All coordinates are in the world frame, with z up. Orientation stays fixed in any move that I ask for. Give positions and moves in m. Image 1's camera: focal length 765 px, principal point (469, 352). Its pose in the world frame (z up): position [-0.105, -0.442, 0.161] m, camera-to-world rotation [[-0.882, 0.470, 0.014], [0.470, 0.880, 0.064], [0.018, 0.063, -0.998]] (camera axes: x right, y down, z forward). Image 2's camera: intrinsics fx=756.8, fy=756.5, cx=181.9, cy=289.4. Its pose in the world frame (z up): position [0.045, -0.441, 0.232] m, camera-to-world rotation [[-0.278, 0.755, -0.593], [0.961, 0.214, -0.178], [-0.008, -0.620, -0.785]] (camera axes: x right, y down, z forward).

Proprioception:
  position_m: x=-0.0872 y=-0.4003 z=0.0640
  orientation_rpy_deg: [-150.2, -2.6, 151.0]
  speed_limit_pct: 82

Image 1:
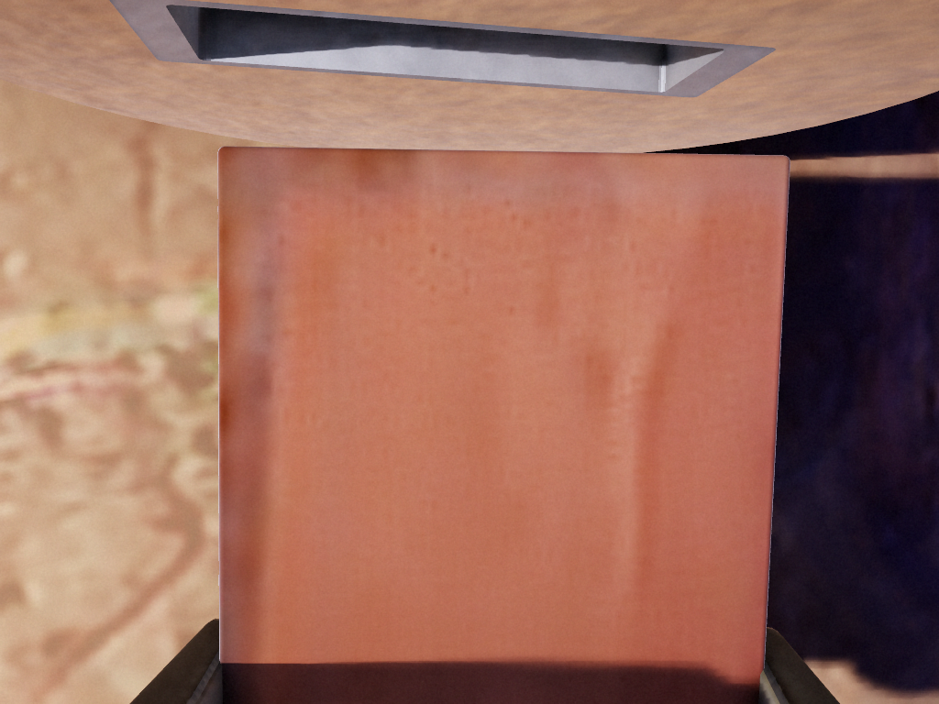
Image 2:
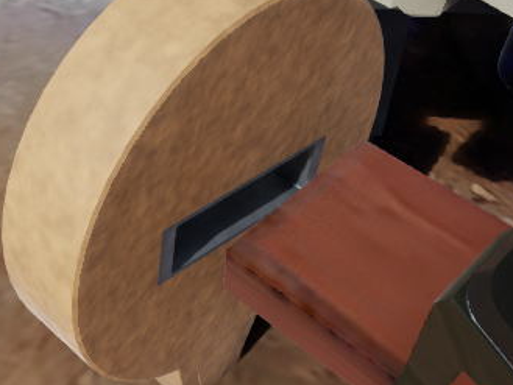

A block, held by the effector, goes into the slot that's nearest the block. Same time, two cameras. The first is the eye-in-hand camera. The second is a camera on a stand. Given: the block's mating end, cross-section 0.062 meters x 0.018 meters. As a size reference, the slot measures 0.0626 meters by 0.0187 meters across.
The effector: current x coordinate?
-0.0872
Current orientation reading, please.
[-150.2, -2.6, 151.0]
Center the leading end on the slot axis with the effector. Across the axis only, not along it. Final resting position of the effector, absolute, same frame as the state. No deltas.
x=-0.0818 y=-0.4033 z=0.0605
